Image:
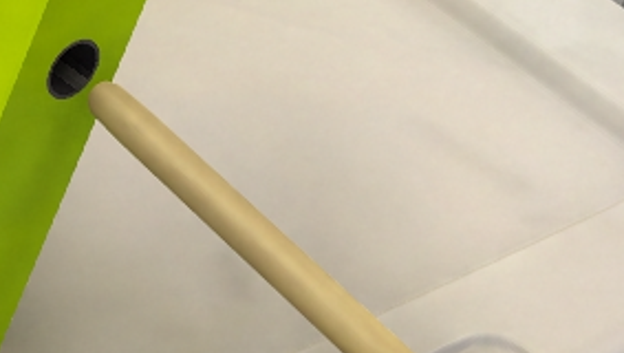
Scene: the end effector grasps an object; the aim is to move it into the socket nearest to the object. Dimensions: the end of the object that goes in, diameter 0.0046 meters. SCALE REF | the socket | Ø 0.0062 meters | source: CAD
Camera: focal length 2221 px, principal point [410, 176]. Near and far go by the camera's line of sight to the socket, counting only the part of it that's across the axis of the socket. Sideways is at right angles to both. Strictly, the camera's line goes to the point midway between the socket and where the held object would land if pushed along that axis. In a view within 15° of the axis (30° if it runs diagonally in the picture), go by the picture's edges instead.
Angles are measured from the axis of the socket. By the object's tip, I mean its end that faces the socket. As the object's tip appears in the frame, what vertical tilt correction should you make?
Tip tilted down
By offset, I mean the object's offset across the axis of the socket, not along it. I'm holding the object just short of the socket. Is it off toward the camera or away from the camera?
It's off away from the camera.
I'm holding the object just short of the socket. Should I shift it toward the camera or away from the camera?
I should shift it toward the camera.
